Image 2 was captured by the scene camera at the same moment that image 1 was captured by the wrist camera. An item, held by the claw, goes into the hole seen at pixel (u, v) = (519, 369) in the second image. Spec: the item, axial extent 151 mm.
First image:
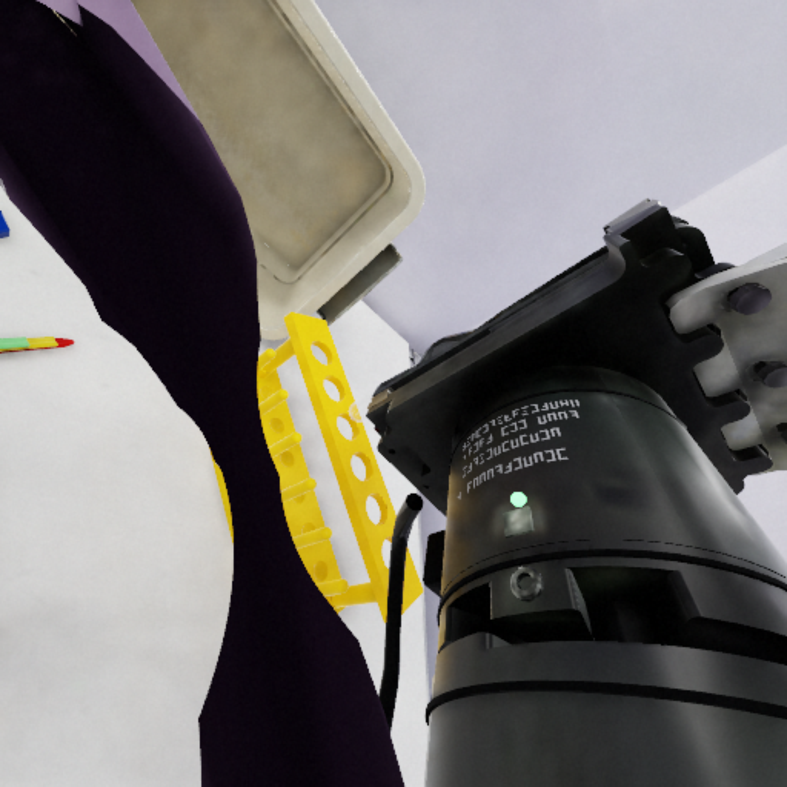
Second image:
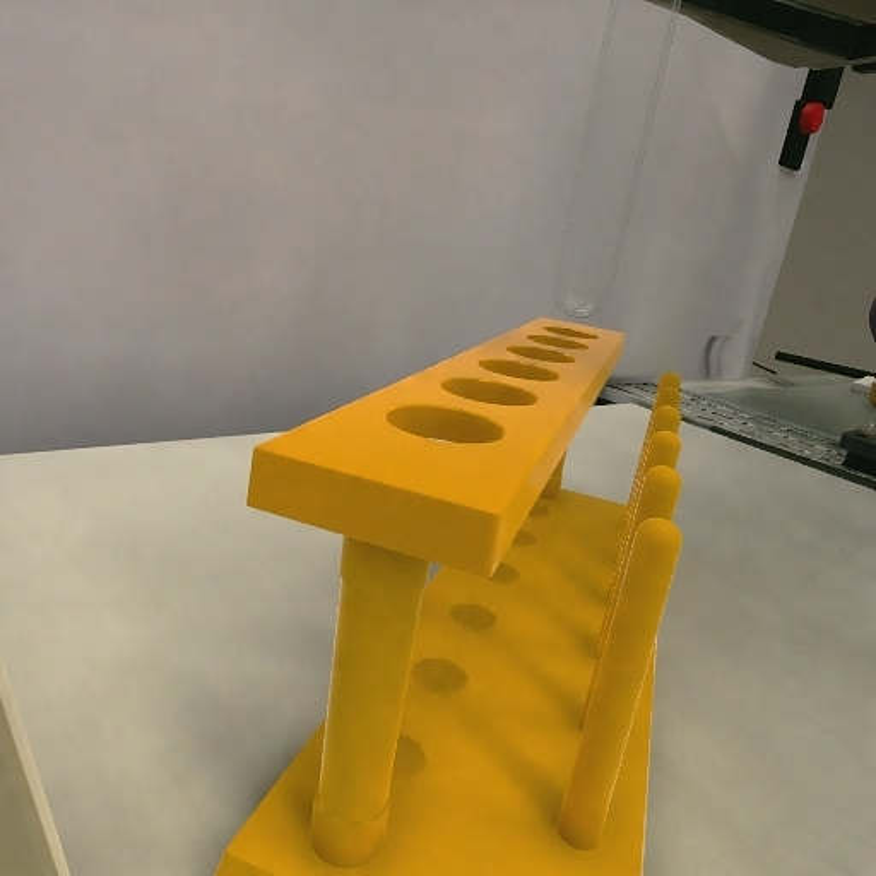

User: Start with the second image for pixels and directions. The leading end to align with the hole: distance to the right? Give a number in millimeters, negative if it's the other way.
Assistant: -11.6
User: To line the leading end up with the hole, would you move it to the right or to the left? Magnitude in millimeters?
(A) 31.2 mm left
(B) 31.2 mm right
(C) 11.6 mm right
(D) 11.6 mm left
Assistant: D
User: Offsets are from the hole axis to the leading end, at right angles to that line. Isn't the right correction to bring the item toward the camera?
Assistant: No
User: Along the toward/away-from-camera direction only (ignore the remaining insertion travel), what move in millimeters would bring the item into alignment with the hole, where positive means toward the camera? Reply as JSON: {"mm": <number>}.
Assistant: {"mm": -4.3}
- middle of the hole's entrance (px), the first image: (348, 426)
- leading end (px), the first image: (352, 415)
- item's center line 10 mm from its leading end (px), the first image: (361, 410)
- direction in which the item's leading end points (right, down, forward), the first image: [-0.74, 0.44, 0.51]
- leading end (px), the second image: (574, 317)
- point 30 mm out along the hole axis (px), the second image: (540, 256)
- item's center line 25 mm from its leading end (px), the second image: (597, 216)
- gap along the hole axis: 16.7 mm
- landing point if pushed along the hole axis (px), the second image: (561, 380)
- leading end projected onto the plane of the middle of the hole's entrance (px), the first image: (336, 424)
